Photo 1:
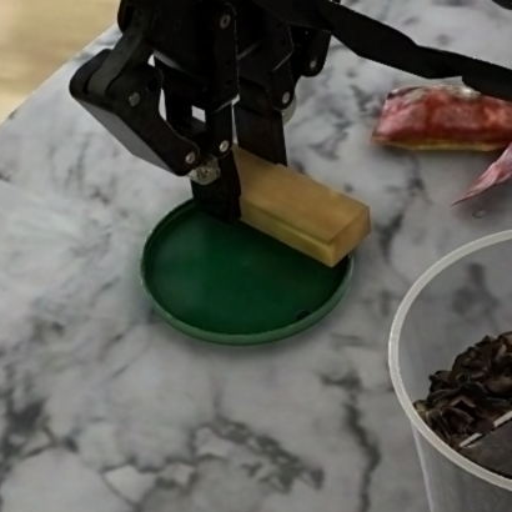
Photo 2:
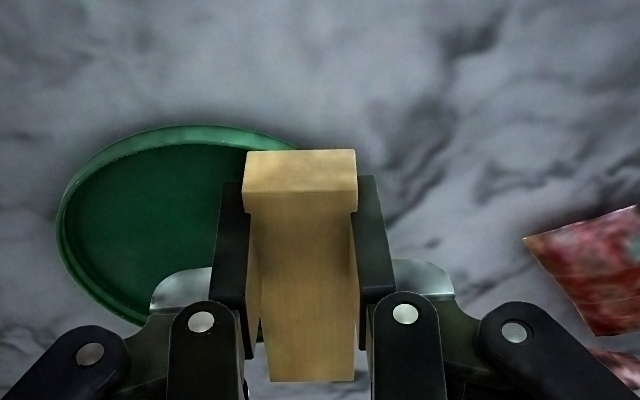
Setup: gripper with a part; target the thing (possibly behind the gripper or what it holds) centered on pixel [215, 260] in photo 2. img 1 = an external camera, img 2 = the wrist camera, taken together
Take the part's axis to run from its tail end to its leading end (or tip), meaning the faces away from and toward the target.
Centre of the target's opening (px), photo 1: (244, 257)
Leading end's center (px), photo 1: (280, 213)
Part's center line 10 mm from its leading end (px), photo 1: (277, 196)
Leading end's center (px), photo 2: (307, 259)
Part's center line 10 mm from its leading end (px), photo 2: (306, 288)
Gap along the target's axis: 3 mm
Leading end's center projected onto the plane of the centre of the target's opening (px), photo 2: (307, 251)
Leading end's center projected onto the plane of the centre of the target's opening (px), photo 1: (280, 218)
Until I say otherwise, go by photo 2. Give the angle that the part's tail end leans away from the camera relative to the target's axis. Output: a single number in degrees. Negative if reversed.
-2
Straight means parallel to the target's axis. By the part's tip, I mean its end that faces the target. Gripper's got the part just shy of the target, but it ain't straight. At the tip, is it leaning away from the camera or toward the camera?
Away
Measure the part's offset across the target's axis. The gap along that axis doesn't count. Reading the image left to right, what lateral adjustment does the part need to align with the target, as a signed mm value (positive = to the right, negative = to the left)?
-25 mm
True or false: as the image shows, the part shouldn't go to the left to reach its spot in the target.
False
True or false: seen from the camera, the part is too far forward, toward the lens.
True
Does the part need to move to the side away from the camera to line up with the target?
Yes
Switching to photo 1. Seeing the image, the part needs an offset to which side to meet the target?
The left
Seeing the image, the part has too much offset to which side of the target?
The right
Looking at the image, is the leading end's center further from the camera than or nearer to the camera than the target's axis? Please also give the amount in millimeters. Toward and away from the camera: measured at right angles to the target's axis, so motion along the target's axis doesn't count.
20 mm further
